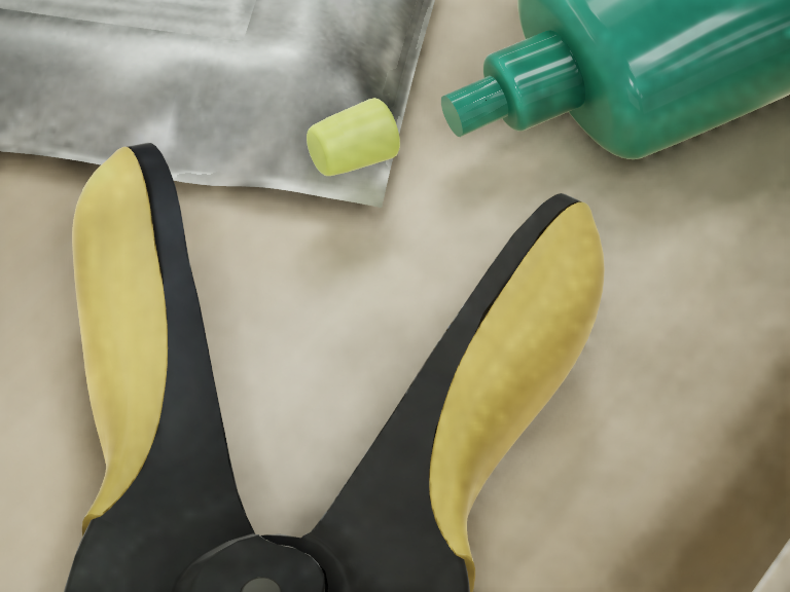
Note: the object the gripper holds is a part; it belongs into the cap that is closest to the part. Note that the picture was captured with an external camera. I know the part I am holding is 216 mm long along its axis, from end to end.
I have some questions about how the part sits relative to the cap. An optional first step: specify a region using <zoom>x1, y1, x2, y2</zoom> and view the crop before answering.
<zoom>370, 0, 640, 270</zoom>
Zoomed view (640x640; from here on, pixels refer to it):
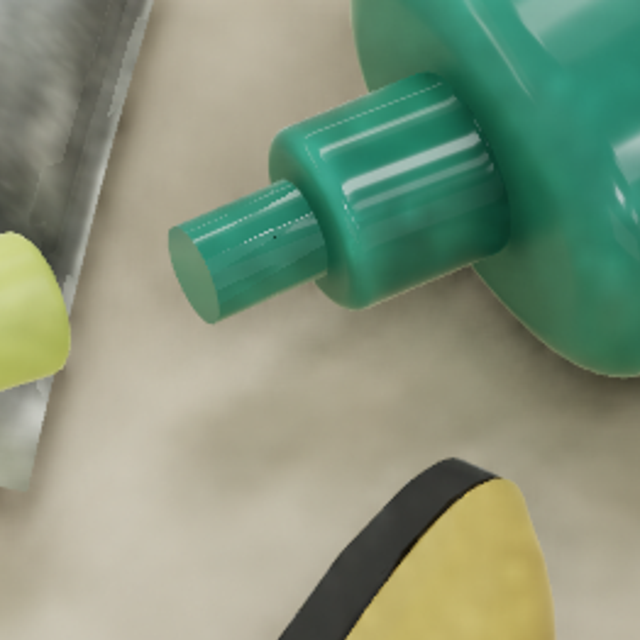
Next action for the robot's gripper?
Swing the part's back end 3° toward the bottom of the picture and 5° to the far side, pivoting on its leading end. Shift the part 2.4 mm toward the top of the picture and 3.4 mm to the near side. Then guide it straight in.
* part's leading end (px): (193, 275)
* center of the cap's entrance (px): (38, 300)
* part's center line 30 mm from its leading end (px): (511, 137)
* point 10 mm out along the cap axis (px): (148, 260)
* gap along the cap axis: 14.6 mm
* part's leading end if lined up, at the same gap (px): (198, 242)
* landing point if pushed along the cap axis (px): (34, 333)
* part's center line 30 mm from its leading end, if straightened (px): (506, 161)
